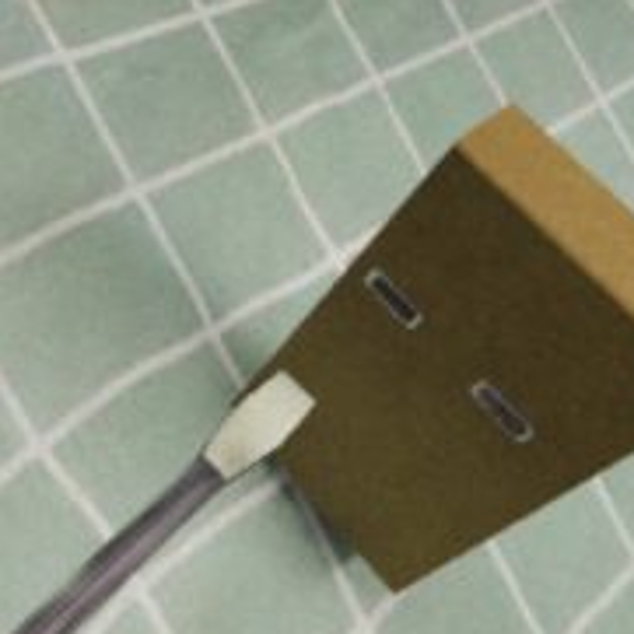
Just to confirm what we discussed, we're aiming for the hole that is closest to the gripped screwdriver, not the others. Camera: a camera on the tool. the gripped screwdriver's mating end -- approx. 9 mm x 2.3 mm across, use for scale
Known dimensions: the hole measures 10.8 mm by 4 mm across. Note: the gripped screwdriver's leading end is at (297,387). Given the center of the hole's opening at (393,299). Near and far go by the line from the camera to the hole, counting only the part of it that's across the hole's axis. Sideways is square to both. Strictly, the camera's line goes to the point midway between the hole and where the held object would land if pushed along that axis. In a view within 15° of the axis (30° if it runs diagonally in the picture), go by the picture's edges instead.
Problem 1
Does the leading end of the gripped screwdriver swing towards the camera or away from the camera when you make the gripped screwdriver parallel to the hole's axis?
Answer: Towards

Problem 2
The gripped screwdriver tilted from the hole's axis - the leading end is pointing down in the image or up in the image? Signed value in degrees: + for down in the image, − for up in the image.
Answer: -4

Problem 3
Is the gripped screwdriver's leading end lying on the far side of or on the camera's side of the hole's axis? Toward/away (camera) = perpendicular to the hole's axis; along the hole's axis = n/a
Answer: Camera's side

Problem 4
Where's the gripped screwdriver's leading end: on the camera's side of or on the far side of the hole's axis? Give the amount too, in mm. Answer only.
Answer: Camera's side, 3.2 mm
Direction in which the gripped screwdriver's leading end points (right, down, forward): [0.64, -0.40, 0.66]
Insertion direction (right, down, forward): [0.72, -0.41, 0.56]
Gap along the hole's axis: 33.2 mm
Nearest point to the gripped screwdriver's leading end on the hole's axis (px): (282,385)
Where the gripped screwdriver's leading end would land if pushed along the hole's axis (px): (408,299)
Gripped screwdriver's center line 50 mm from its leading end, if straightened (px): (79,561)
